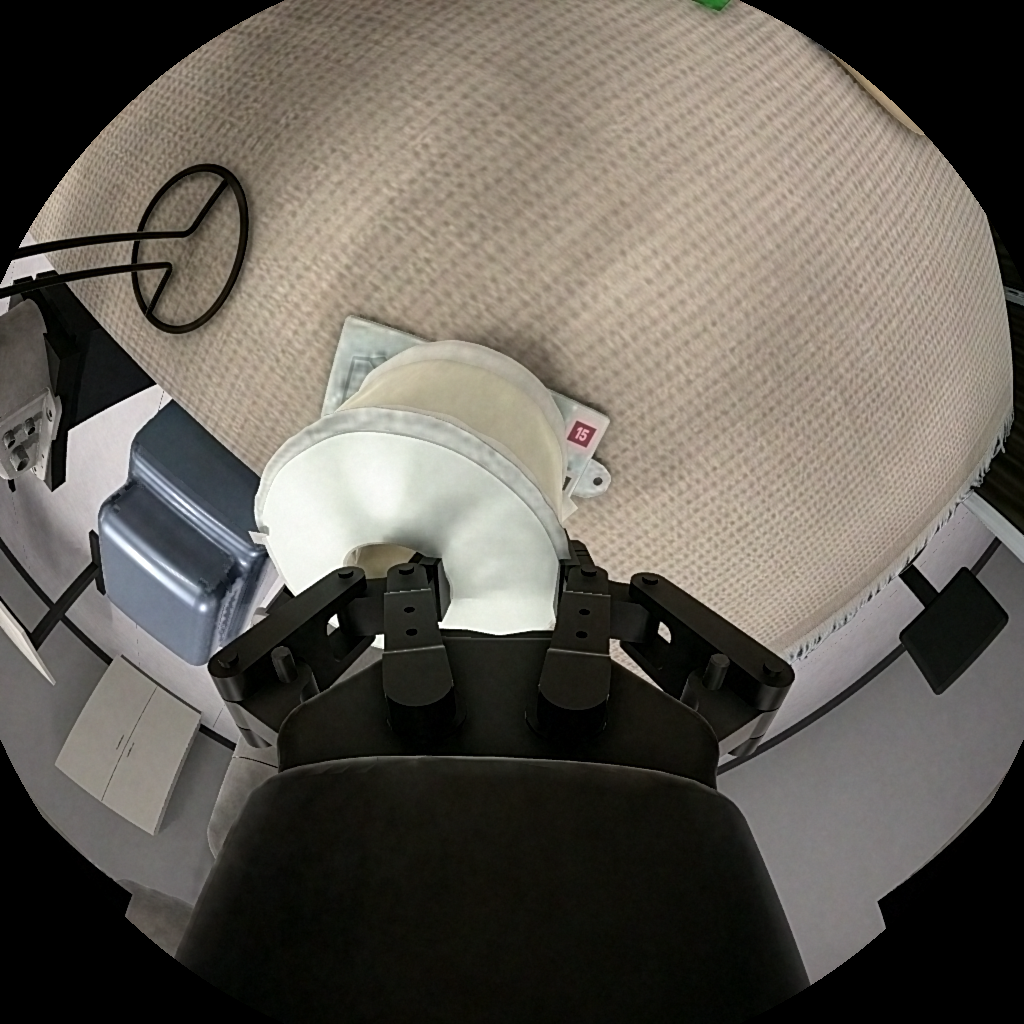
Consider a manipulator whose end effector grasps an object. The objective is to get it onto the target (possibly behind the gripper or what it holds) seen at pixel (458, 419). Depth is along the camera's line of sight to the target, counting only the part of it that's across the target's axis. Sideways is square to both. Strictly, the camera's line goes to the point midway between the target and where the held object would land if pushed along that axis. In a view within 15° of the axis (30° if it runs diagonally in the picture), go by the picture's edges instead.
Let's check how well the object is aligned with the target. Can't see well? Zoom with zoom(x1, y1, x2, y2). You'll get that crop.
zoom(180, 60, 770, 650)
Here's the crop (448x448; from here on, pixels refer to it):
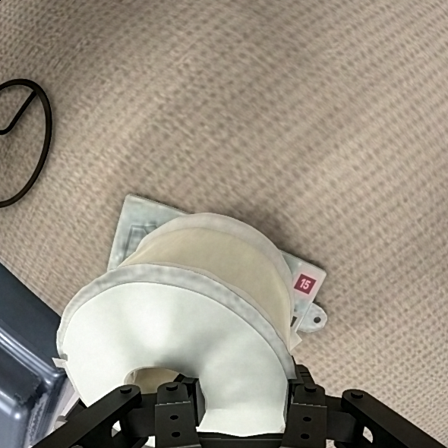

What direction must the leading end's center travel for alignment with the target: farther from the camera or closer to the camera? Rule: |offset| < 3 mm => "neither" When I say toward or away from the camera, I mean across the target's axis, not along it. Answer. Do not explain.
closer

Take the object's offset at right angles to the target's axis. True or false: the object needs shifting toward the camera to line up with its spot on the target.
True

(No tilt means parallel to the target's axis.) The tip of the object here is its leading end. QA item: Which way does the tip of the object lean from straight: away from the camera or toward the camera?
The tip leans 8° toward the camera.

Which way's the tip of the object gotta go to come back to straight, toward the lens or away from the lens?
Away

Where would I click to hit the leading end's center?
x=203, y=296

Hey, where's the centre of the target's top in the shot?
x=211, y=273

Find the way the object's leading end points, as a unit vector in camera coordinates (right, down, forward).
[0.11, -0.61, 0.79]

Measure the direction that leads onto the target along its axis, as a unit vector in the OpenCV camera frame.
[0.00, -0.53, 0.85]

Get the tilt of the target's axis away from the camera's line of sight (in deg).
20°

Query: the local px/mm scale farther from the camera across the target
1.2

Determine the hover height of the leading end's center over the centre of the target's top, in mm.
22 mm

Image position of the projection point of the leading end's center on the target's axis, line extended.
x=207, y=282

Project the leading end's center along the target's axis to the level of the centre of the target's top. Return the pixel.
x=207, y=286

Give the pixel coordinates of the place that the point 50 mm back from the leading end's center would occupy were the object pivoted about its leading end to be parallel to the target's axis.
x=191, y=329
